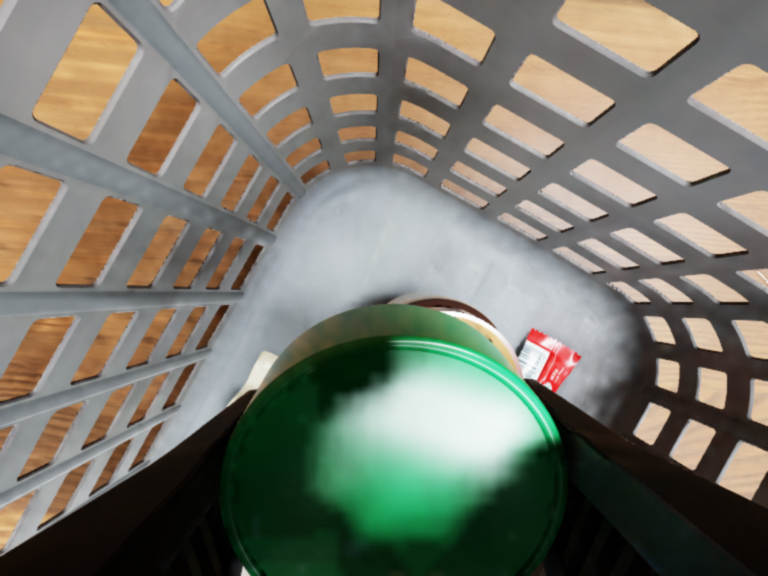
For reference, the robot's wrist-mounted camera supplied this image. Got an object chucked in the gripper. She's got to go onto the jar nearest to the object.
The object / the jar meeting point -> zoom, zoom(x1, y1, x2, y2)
zoom(160, 156, 580, 576)
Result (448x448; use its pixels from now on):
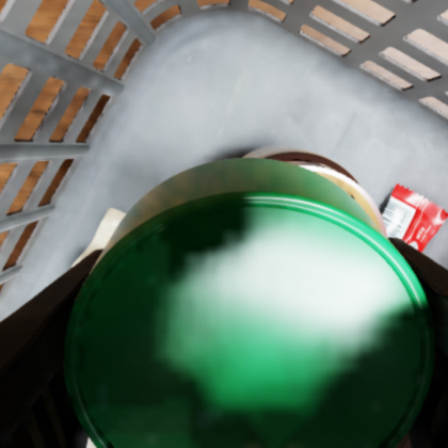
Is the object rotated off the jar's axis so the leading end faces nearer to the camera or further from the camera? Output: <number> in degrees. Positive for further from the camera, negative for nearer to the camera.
-10
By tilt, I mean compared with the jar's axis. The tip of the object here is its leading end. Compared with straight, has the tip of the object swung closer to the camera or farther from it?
closer
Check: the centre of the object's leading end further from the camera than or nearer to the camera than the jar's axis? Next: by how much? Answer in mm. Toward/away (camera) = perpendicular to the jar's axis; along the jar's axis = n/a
nearer, 10 mm
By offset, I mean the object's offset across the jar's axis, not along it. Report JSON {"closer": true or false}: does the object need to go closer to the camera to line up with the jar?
{"closer": false}
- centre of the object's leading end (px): (246, 299)
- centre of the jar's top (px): (304, 250)
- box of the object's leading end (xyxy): [98, 158, 391, 418]
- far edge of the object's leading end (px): (290, 412)
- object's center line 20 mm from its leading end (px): (251, 368)
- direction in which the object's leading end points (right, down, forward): [-0.03, -0.21, 0.98]
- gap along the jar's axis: 44 mm
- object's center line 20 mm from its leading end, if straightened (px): (250, 349)
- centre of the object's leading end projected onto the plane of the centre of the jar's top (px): (241, 241)
